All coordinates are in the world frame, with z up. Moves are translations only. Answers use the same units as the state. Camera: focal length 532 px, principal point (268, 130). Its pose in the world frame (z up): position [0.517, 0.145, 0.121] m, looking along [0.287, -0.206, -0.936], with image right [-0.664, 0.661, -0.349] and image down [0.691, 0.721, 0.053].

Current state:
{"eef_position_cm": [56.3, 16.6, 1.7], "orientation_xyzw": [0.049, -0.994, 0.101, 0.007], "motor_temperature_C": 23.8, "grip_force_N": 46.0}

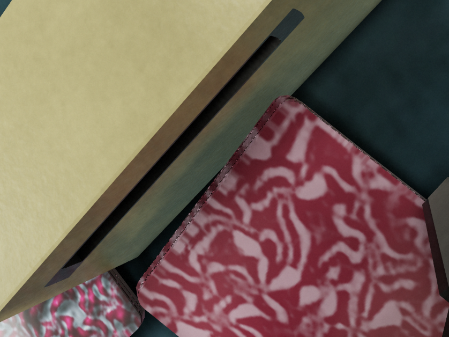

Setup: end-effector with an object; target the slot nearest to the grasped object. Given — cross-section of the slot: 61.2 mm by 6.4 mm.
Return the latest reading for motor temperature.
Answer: 23.8 C
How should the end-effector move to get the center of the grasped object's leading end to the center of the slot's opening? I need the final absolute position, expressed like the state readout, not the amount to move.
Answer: [55.7, 16.0, 3.0]
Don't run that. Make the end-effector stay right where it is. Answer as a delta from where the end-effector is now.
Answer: [0.0, 0.0, 0.0]
